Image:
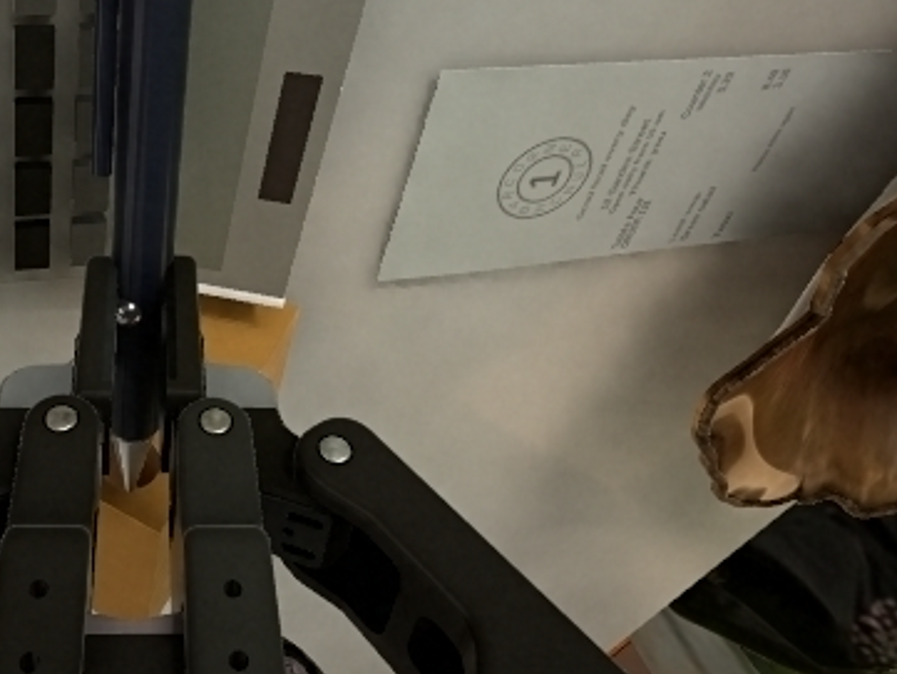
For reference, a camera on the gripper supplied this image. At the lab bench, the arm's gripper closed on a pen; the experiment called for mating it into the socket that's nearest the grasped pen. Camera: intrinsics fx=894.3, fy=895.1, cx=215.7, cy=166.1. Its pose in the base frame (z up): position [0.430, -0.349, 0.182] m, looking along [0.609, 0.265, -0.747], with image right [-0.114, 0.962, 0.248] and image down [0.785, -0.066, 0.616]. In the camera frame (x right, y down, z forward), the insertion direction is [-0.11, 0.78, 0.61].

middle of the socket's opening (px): (130, 461)
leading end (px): (129, 489)
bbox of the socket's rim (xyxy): [99, 436, 160, 489]
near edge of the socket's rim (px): (127, 489)
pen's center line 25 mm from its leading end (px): (134, 404)
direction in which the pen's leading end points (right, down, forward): [-0.08, 0.89, 0.44]
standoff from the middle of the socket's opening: 1 mm
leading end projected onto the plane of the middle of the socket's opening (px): (129, 492)
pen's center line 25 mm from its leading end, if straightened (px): (136, 422)
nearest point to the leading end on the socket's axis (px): (130, 459)

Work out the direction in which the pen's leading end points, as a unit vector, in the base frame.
[0.98, -0.02, 0.20]

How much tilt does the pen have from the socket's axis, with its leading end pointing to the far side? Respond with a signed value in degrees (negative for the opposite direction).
-11

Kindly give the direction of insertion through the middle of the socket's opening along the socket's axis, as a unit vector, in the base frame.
[1.00, 0.00, 0.00]

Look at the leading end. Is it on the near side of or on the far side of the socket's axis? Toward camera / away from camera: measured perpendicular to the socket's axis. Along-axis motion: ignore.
near side

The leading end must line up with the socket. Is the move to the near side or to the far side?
far side

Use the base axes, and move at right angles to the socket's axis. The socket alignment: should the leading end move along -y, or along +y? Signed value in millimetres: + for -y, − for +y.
-2
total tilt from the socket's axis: 11°
